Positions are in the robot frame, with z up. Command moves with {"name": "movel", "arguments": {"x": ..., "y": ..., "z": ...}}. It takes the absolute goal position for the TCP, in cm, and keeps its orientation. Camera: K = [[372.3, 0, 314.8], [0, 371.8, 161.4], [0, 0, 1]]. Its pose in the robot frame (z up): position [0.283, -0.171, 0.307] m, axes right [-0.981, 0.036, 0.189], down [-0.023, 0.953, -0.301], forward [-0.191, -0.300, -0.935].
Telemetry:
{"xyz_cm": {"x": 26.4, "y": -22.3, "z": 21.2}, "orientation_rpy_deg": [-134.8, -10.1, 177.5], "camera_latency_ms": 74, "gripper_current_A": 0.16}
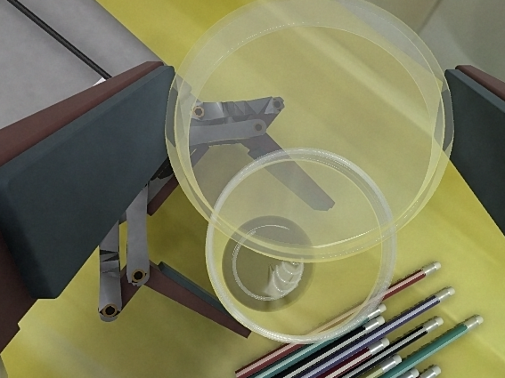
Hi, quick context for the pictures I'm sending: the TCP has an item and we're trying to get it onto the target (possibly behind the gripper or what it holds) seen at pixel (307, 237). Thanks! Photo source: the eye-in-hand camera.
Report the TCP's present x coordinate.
26.4 cm
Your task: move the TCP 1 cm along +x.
{"name": "movel", "arguments": {"x": 27.4, "y": -22.3, "z": 21.2}}
